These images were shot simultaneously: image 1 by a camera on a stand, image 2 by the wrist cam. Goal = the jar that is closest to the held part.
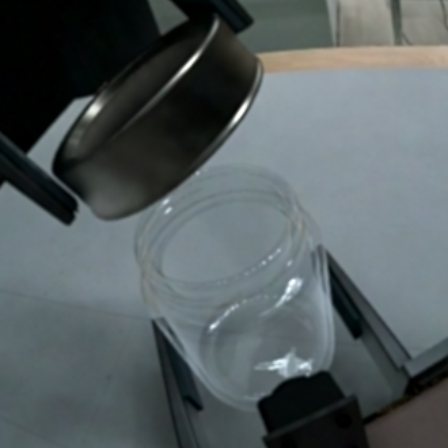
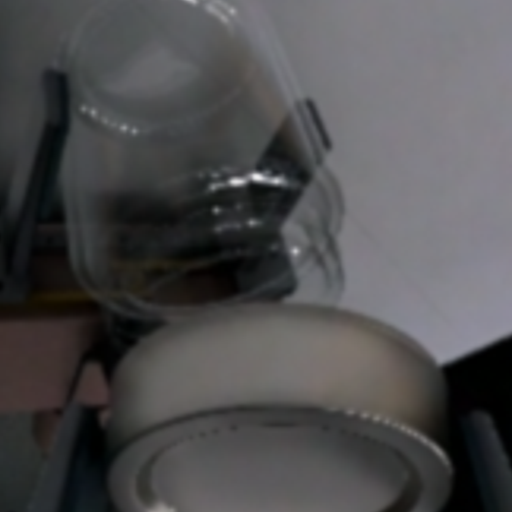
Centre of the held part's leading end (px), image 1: (170, 130)
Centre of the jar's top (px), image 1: (212, 217)
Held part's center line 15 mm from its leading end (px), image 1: (138, 98)
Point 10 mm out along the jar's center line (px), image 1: (203, 197)
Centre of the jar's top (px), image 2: (230, 317)
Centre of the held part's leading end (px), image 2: (278, 417)
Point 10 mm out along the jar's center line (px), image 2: (239, 353)
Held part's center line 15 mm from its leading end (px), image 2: (278, 478)
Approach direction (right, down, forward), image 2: [-0.27, -0.89, 0.37]
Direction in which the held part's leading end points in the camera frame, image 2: [-0.02, -0.78, 0.63]
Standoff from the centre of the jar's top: 32 mm
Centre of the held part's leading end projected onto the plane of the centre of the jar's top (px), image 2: (243, 292)
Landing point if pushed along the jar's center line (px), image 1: (198, 199)
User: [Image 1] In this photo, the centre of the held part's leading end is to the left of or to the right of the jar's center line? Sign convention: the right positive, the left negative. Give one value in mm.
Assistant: -2
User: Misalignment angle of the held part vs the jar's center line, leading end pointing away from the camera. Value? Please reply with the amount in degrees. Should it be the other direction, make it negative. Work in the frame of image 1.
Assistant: -8
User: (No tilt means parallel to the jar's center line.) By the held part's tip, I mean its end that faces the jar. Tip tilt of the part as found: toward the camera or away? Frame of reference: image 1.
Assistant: As found, the tip is tilted 8° toward the camera.
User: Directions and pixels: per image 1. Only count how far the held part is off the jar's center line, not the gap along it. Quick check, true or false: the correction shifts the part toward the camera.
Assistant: True
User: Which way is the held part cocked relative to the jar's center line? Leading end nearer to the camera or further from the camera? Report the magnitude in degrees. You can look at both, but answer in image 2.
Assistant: Further, 18°
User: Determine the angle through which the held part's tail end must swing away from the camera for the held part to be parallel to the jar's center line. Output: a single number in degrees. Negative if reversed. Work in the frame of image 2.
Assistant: +18
